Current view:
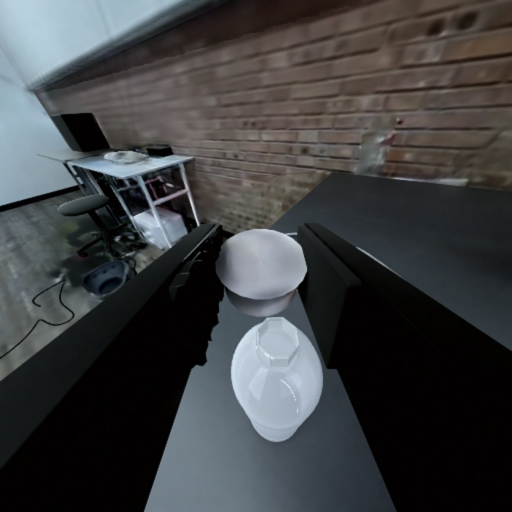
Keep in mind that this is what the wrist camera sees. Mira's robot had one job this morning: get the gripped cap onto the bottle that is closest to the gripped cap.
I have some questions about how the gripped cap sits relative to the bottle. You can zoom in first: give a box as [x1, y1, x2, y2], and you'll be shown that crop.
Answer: [200, 210, 380, 390]
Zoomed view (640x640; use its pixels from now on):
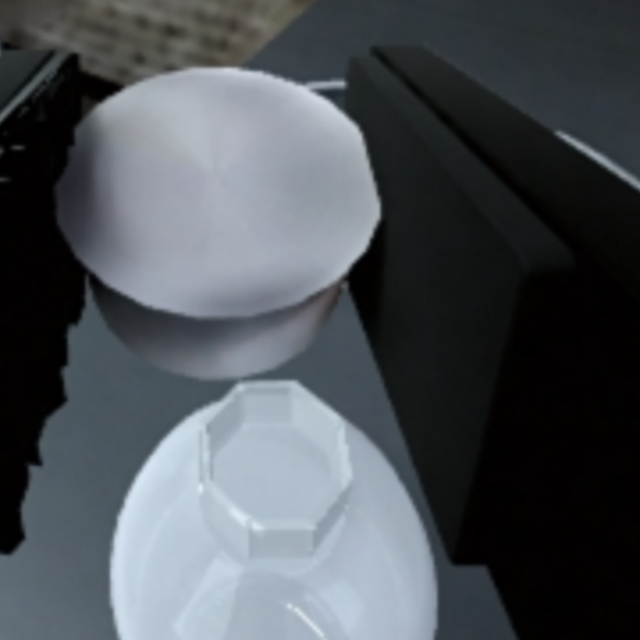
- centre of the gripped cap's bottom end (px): (215, 258)
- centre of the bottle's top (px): (273, 448)
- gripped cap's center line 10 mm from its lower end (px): (216, 208)
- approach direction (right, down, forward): [0.06, 0.76, 0.65]
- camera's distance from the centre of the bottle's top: 11.5 cm
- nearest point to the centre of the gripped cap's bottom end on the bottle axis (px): (279, 279)
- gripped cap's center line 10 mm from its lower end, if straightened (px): (211, 201)
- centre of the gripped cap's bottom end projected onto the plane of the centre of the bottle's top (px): (226, 427)

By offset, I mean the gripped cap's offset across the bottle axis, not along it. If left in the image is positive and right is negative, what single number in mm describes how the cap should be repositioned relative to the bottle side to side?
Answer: -8 mm

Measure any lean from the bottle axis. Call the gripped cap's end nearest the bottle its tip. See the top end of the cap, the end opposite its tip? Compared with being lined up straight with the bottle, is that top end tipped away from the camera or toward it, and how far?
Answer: Toward the camera, 7 degrees.

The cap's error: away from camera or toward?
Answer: Away from the camera.

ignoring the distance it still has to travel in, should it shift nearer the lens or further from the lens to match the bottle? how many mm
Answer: nearer the lens, 3 mm
